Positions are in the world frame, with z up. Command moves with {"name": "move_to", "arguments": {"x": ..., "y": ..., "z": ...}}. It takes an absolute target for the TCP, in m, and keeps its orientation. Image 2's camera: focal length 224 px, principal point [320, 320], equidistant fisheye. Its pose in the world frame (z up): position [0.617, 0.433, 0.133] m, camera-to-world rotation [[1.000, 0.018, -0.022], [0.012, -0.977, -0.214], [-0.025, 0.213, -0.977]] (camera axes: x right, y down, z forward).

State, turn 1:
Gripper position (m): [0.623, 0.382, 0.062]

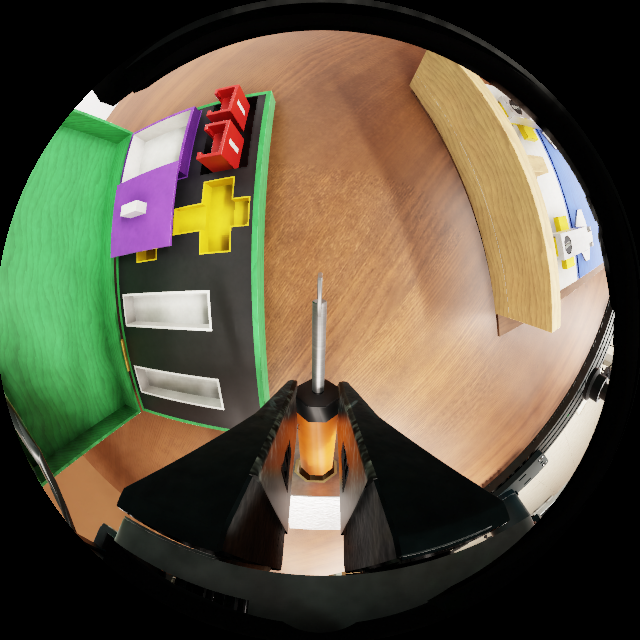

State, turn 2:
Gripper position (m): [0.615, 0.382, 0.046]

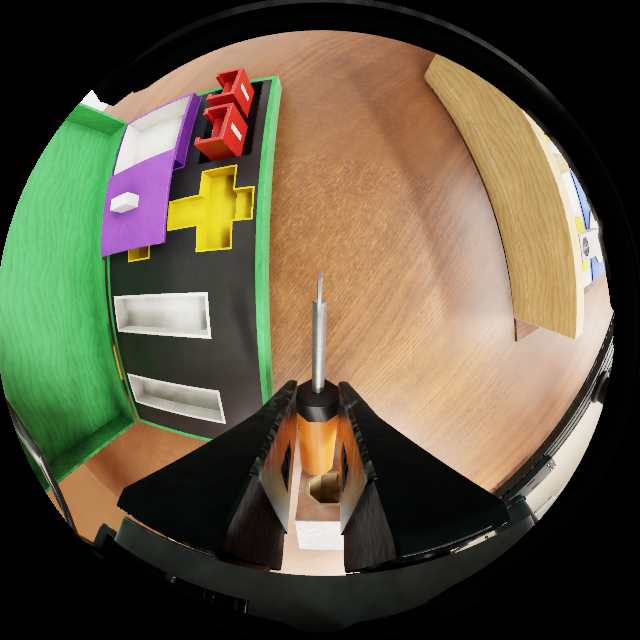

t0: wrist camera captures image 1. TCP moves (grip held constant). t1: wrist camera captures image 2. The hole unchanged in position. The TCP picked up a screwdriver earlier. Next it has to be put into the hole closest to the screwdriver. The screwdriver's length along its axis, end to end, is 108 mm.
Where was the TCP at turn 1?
[0.623, 0.382, 0.062]
